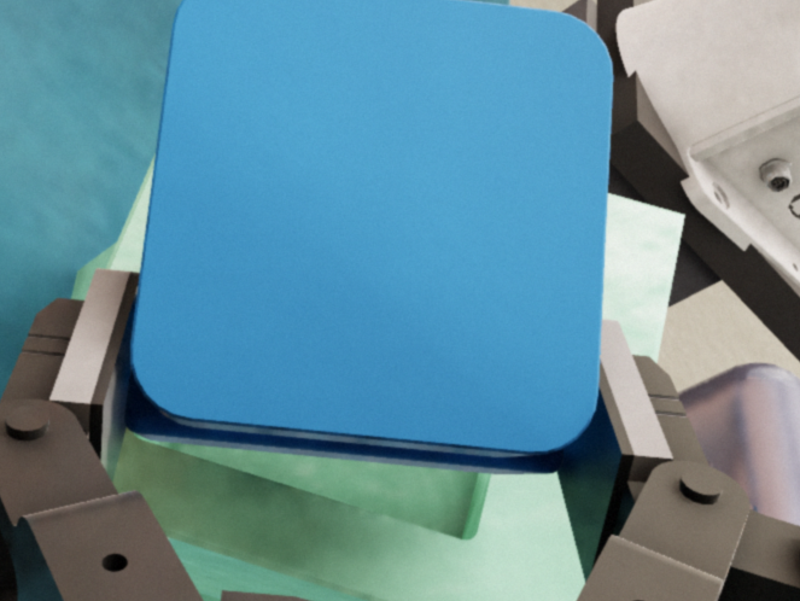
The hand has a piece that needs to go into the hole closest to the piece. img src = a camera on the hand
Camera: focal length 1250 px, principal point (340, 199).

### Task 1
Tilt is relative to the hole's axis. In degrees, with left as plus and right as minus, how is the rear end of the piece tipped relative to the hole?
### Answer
-4.1°

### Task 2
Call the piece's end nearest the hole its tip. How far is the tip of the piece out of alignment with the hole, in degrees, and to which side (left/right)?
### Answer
4.1 degrees, left

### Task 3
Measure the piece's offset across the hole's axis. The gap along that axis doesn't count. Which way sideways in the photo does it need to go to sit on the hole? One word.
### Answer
right

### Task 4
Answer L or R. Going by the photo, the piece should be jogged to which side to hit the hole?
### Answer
R

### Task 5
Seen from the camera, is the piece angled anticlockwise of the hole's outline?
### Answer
Yes

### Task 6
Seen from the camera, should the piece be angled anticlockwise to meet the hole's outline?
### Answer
No

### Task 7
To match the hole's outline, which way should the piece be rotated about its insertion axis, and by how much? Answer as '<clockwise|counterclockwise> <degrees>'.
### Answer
clockwise 12.3

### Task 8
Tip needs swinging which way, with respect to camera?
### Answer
Toward the camera.

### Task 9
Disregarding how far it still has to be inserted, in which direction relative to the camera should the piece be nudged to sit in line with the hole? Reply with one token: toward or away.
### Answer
toward

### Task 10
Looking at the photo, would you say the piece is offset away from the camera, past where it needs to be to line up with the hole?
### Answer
Yes

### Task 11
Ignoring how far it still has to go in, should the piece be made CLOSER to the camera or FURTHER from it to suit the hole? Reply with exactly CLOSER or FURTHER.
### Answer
CLOSER
